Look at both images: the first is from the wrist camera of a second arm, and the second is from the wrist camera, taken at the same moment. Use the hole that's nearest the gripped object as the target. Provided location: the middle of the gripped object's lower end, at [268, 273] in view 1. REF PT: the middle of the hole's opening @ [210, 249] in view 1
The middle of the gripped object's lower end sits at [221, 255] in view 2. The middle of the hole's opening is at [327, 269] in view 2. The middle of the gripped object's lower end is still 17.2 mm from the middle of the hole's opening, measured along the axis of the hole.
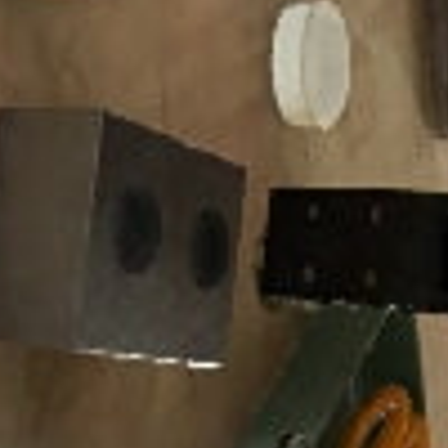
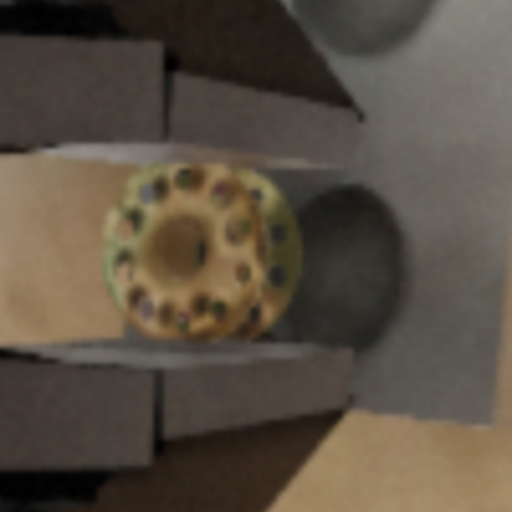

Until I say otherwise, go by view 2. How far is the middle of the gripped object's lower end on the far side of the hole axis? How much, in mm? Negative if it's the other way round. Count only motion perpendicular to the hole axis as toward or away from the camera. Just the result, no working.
5.3
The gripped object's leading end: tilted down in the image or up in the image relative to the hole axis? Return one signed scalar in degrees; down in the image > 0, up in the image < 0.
-3
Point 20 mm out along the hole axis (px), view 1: [280, 253]
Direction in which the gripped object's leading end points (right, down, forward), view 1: [-0.85, 0.13, 0.50]
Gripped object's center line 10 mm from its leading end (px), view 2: [187, 254]
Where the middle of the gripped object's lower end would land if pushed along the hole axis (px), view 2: [290, 265]
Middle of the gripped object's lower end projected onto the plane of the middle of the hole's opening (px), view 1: [207, 269]
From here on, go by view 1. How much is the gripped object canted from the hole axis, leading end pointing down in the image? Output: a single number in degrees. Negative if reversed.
9
